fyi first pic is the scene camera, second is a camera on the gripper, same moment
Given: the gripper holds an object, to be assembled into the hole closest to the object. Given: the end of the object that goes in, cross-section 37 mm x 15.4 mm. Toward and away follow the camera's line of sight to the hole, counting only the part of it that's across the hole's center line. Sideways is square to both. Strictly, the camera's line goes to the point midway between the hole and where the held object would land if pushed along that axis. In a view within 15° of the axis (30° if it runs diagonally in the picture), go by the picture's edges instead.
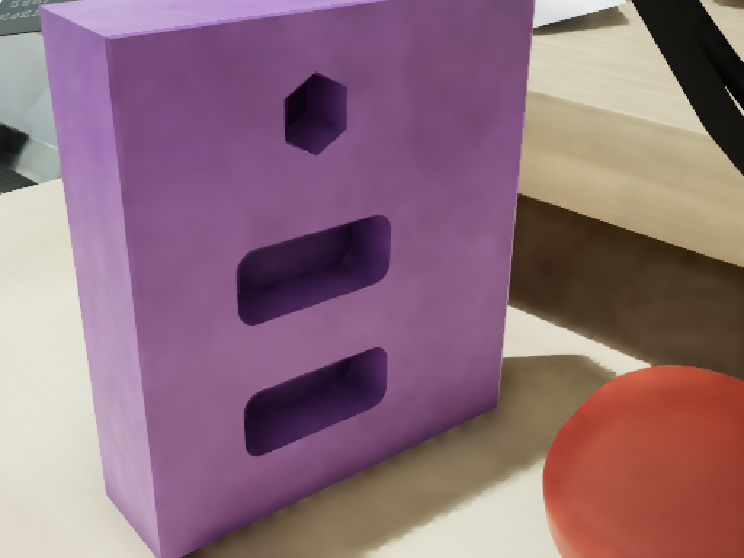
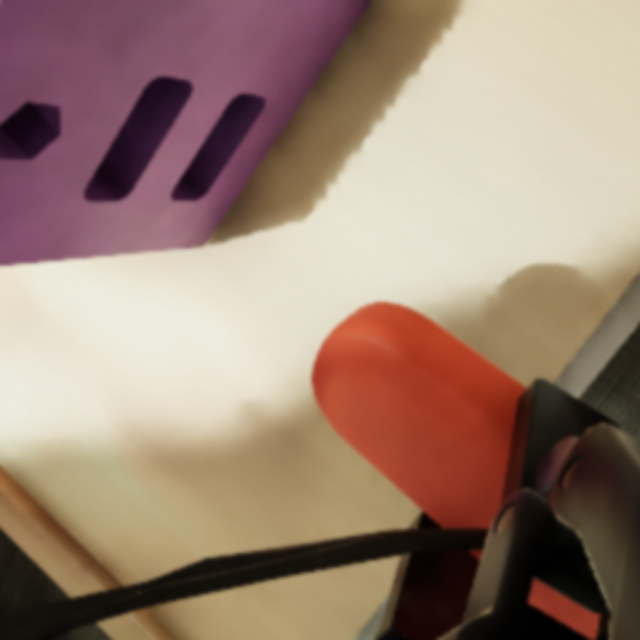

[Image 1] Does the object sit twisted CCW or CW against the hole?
It sits twisted 21.0° CCW.
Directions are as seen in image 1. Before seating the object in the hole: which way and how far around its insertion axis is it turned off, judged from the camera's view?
counterclockwise 21.0°
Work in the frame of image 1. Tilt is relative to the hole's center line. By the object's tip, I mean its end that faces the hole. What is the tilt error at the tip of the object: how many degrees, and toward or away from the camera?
6.6° toward the camera
